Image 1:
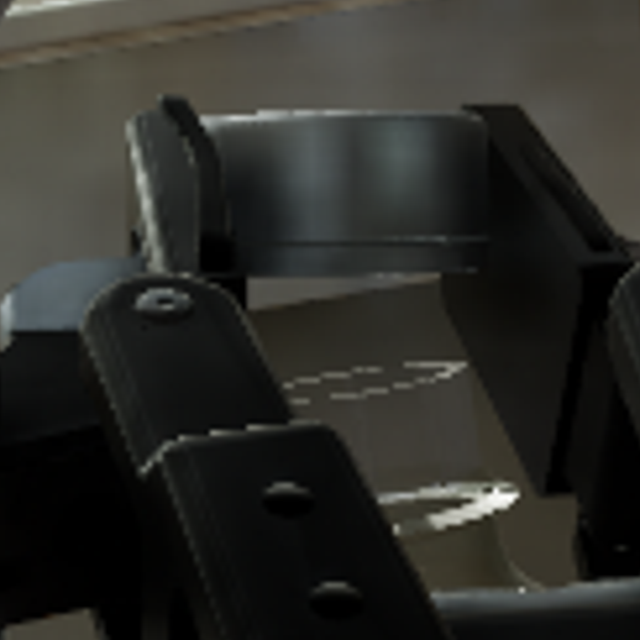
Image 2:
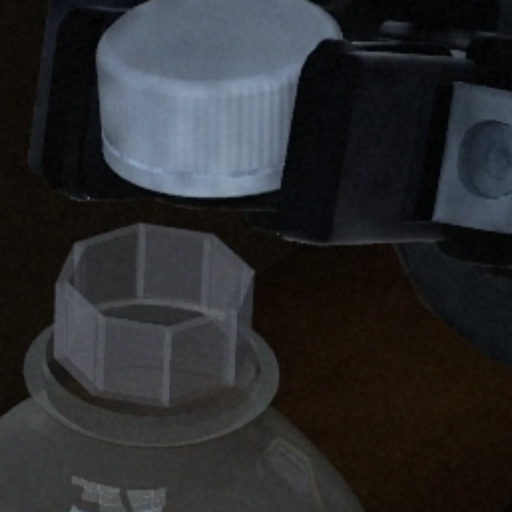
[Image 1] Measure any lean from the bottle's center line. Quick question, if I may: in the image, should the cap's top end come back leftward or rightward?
It should come back 8° leftward.
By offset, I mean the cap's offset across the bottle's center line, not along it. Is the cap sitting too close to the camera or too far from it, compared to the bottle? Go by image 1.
Too close
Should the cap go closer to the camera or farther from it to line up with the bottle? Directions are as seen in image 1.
Farther
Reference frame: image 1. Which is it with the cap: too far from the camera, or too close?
Too close to the camera, 12.6 mm.
